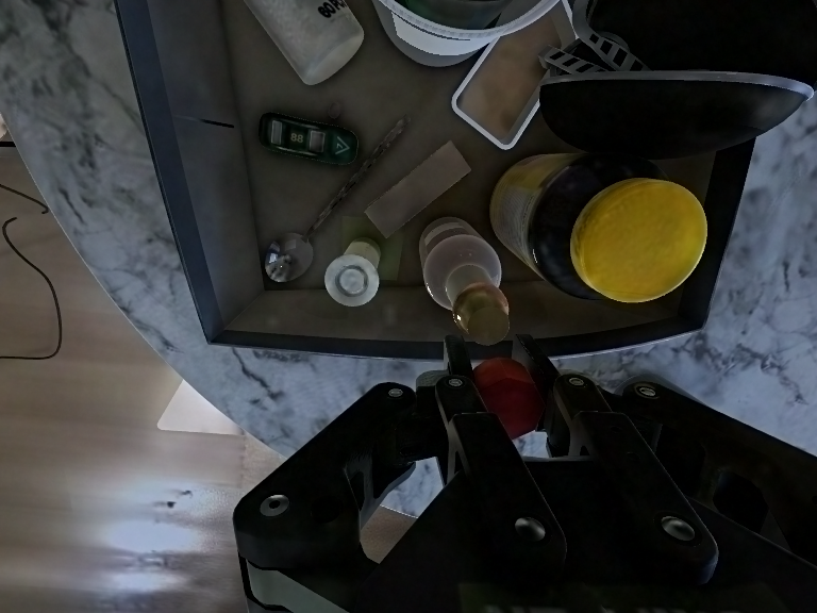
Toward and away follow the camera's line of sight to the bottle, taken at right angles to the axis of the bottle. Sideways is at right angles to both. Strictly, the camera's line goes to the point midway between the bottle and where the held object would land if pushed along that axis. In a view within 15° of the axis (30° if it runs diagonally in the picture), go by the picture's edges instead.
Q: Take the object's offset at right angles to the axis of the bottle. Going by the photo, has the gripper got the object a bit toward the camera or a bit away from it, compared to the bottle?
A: A bit away from the camera, 7.4 mm.

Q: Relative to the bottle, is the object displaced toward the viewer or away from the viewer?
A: Away from the viewer

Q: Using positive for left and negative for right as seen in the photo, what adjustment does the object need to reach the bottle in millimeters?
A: -6.2 mm
